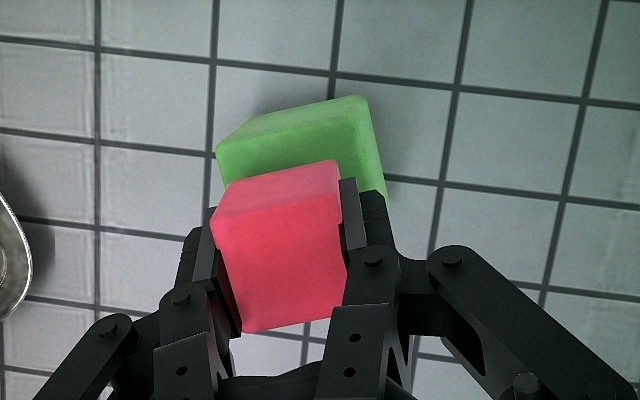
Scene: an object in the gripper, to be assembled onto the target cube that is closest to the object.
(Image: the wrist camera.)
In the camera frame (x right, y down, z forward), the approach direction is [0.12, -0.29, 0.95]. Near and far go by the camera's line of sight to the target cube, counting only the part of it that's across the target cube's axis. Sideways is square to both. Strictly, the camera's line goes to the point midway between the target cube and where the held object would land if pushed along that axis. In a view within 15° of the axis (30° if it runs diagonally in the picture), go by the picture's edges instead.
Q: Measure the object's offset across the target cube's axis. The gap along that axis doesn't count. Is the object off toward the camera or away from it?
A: away

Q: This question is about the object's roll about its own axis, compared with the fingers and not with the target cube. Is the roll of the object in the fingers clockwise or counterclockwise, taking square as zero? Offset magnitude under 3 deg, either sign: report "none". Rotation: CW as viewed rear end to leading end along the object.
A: none

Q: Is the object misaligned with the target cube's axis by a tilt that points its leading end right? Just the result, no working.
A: No

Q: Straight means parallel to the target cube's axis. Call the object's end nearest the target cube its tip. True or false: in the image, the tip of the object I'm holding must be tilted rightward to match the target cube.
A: True
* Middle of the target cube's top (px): (299, 200)
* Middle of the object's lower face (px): (295, 221)
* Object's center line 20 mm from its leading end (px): (290, 244)
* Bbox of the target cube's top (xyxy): [213, 117, 383, 275]
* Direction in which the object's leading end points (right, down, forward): [0.03, -0.32, 0.95]
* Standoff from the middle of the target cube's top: 10.1 mm
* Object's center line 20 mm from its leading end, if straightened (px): (284, 243)
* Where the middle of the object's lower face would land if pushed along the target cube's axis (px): (299, 211)
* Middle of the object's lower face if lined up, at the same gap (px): (294, 209)
